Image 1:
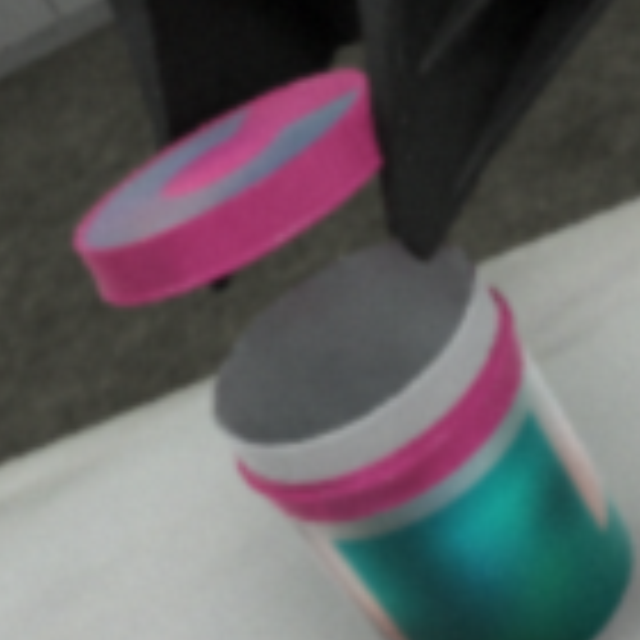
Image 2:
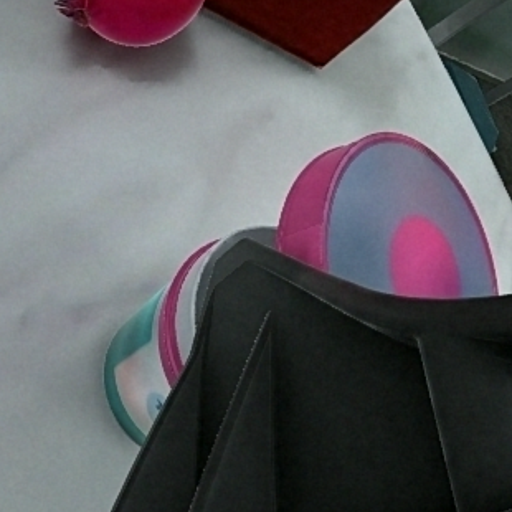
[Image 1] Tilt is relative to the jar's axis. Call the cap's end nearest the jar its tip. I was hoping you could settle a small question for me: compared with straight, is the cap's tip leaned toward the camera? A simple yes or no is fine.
Yes
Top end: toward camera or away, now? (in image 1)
away
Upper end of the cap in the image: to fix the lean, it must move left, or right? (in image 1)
left
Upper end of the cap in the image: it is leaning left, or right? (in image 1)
right
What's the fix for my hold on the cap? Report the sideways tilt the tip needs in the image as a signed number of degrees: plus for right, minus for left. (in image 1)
3°
